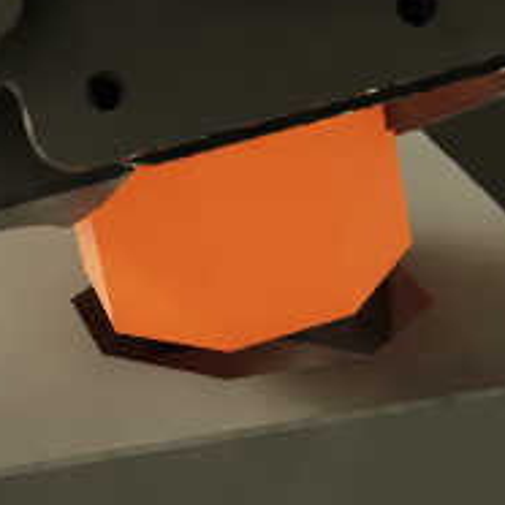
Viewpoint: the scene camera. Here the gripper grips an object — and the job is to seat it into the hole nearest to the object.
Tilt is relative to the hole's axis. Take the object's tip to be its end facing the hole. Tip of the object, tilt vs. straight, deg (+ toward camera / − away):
-8°
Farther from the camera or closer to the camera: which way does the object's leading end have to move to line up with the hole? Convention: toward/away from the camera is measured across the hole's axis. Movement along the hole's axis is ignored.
Closer
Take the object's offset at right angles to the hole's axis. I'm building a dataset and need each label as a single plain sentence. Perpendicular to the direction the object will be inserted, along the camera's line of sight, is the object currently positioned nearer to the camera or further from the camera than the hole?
It is positioned further from the camera.
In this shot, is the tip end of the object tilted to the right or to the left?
It's tilted to the right.
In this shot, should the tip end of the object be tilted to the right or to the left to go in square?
It should be tilted to the left.
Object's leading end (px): [246, 259]
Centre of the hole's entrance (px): [249, 300]
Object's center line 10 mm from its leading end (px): [228, 170]
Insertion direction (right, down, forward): [0.10, 0.93, 0.37]
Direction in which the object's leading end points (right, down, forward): [0.23, 0.85, 0.48]
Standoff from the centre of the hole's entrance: 3.7 mm
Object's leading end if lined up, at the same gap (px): [247, 265]
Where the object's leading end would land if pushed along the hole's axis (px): [248, 294]
